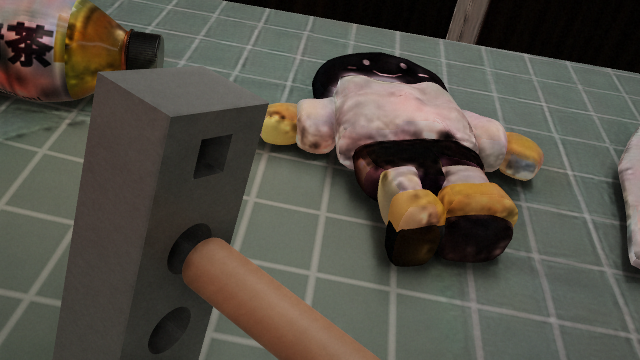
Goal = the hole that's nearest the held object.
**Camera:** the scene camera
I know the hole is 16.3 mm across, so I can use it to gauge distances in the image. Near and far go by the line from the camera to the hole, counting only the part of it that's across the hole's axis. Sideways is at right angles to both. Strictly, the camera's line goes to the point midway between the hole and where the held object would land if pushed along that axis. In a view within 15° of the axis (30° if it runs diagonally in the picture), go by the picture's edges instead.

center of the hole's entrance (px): [190, 249]
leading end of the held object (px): [197, 256]
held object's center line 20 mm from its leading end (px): [250, 297]
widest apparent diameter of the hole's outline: 60 px
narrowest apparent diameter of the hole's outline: 32 px
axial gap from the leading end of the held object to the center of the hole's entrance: 2.3 mm
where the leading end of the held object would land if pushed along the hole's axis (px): [191, 252]
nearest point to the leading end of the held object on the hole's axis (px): [195, 253]
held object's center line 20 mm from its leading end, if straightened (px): [249, 294]
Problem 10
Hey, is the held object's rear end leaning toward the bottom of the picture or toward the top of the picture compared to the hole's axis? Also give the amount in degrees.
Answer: down, 2 degrees
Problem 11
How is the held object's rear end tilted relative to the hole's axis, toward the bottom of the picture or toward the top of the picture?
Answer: down
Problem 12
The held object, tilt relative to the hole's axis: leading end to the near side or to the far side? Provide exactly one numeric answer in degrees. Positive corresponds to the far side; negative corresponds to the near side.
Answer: -5
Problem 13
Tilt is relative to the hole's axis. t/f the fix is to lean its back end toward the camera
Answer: true
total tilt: 5 degrees
